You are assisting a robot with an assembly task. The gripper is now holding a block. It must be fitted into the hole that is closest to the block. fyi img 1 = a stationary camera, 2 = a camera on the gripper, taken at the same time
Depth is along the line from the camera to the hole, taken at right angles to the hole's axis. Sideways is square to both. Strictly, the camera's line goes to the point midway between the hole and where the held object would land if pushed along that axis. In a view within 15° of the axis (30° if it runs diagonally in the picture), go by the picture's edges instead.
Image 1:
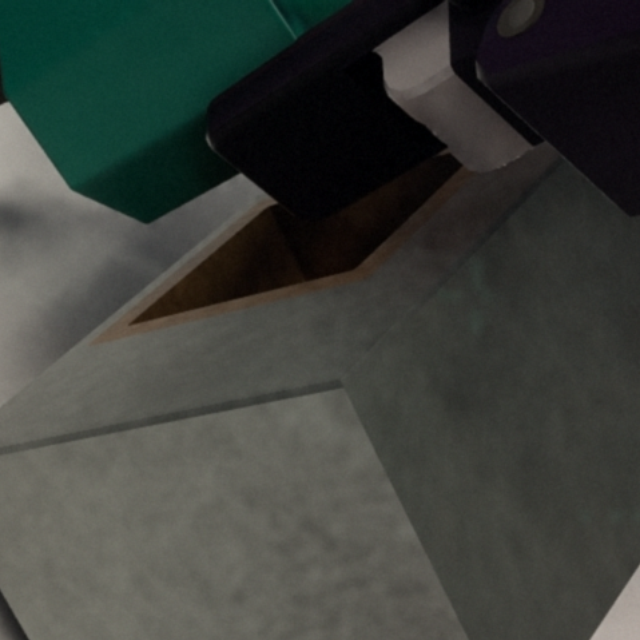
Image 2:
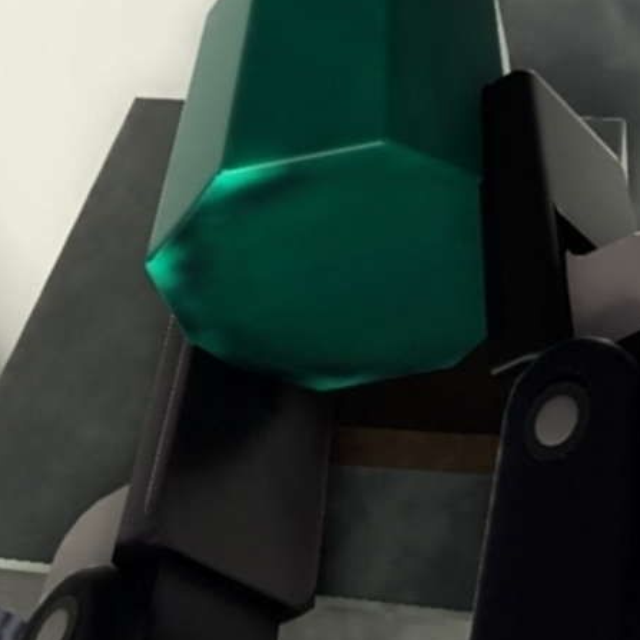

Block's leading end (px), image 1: (274, 143)
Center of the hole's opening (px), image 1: (306, 234)
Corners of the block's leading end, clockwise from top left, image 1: (187, 179), (410, 54), (374, 102), (140, 231)
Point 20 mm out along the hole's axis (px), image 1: (244, 106)
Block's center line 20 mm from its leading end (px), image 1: (193, 19)
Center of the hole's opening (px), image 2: (411, 278)
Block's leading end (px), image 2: (389, 240)
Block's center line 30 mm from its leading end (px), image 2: (330, 76)
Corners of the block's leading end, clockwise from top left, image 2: (327, 139), (454, 118), (468, 368), (308, 395)
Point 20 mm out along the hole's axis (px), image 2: (384, 201)
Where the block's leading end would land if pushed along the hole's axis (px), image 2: (408, 291)
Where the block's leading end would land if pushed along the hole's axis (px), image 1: (317, 231)
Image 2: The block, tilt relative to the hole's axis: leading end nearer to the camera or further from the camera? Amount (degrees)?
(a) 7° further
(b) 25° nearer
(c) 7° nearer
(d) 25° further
c
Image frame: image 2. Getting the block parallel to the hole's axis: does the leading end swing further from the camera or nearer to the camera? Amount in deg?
Further, 7°
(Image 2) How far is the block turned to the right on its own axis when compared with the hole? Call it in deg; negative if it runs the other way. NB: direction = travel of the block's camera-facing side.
14
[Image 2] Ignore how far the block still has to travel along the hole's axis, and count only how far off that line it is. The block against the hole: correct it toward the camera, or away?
away
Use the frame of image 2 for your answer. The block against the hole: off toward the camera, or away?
toward the camera
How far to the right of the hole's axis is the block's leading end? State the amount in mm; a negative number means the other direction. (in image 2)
-1.0
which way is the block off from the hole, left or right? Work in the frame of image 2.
left
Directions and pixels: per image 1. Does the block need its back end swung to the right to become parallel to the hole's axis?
Yes
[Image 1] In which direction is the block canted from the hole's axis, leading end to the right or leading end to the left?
Right
